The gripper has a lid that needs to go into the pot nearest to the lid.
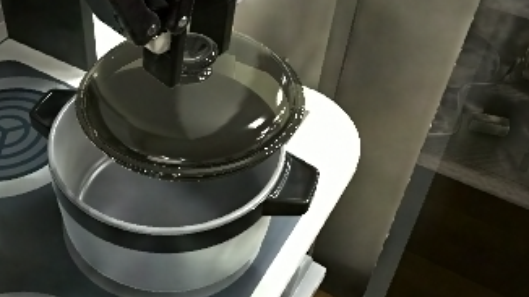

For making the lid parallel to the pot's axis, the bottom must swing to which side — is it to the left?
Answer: Yes
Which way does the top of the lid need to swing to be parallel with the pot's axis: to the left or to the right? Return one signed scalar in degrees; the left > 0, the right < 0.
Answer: -2
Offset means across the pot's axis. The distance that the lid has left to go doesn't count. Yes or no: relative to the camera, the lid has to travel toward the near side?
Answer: Yes
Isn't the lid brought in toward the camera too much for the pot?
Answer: No
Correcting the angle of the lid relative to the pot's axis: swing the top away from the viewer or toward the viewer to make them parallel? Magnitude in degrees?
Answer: 1° toward
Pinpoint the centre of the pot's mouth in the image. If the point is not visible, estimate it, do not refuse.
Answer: (165, 136)
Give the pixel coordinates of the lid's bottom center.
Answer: (188, 106)
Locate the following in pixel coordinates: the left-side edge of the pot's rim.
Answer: (53, 134)
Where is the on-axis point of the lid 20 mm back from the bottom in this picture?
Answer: (188, 77)
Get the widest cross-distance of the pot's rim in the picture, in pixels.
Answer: 227
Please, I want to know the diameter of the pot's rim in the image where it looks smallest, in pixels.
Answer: 159
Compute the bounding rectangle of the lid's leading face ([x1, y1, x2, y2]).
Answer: [86, 48, 293, 182]
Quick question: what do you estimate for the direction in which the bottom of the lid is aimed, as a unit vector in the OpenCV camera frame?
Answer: [0.06, 0.77, 0.64]
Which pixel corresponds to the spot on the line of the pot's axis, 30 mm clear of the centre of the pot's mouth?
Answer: (165, 92)
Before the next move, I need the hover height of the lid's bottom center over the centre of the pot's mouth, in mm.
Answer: 7.7
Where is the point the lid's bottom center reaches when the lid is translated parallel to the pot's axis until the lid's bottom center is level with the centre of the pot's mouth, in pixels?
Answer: (188, 117)
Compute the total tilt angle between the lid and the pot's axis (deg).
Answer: 2
